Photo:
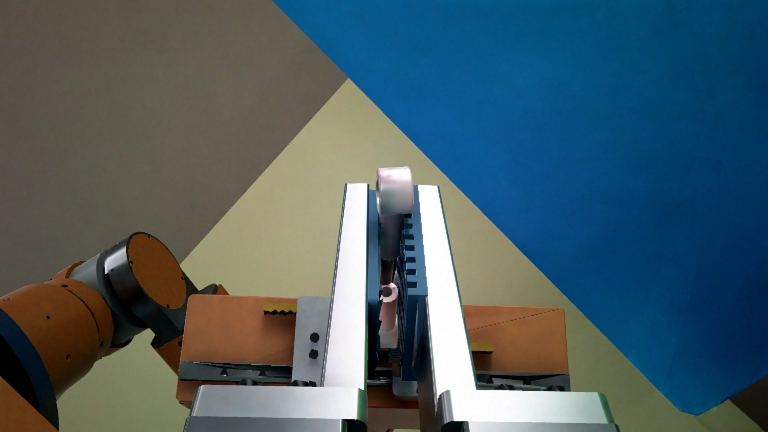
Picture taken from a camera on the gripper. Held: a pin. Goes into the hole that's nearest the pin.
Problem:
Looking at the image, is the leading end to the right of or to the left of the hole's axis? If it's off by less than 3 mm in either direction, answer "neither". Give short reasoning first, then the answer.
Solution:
Leading end at (385, 280), hole at (386, 292)
Gap along the axis ≈ 9.4 mm
Pushed straight in, it lands at (383, 297)
Its miss has a component of 2.2 px to the left
Scale that way ≈ 3.68 px/mm
Offset = 2.2 / 3.68 = 0.6 mm
So: neither
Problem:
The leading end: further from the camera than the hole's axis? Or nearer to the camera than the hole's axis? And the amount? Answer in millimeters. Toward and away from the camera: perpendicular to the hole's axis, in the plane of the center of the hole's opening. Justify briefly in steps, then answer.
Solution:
Leading end at (385, 280), hole at (386, 292)
Gap along the axis ≈ 9.4 mm
Pushed straight in, it lands at (383, 297)
Its miss has a component of 5.7 px nearer to the camera
Scale that way ≈ 3.26 px/mm
Offset = 5.7 / 3.26 = 1.7 mm
So: nearer, 1.7 mm
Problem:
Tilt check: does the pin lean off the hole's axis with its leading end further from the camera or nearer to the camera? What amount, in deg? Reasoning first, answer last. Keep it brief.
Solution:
If it were straight, the pin would be seen about 29° from end-on
It's seen about 31° from end-on
Its tail end leans 31 - 29 = 2° further from the camera, so its leading end points nearer to the camera
So: nearer, 2°
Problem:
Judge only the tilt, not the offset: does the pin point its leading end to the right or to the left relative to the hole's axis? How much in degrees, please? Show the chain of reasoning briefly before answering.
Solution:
Leading end at (385, 280)
30 mm back along its center line: (391, 212)
If it were straight, that would be at (392, 215)
The difference has a component of 1.2 px to the left
At about 4.42 px/mm, that's 1.2 / 4.42 = 0.3 mm
Its tail end leans asin(0.3 / 30) = 1° that way, so its leading end points to the right
So: right, 1°
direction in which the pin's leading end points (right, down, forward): [-0.05, 0.59, 0.81]
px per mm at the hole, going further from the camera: 3.2
